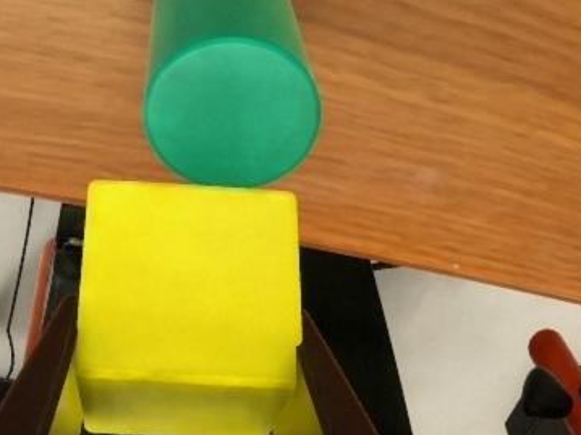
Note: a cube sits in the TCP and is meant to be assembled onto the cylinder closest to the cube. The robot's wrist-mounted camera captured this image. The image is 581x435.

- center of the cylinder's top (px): (232, 119)
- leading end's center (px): (186, 232)
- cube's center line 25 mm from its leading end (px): (179, 389)
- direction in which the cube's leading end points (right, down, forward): [0.06, -0.93, 0.35]
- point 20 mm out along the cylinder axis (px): (238, 187)
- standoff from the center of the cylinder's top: 18.1 mm
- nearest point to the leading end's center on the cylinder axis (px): (237, 179)
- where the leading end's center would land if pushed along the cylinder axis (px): (187, 168)
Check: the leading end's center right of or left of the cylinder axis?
left
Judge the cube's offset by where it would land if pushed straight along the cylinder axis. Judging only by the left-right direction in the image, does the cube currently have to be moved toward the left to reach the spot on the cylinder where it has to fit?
No
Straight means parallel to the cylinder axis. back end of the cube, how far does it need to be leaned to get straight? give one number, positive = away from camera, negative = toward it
-25°
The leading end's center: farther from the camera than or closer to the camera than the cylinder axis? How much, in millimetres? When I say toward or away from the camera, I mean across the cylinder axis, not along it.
farther, 9.4 mm
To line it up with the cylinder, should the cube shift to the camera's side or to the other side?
the camera's side
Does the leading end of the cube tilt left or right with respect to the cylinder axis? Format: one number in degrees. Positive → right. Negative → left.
3
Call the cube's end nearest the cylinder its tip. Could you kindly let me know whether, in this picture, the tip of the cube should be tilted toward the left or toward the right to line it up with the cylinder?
The tip should be tilted toward the left.
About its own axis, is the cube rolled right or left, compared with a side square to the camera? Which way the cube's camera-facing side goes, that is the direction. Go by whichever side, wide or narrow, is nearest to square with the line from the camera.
right
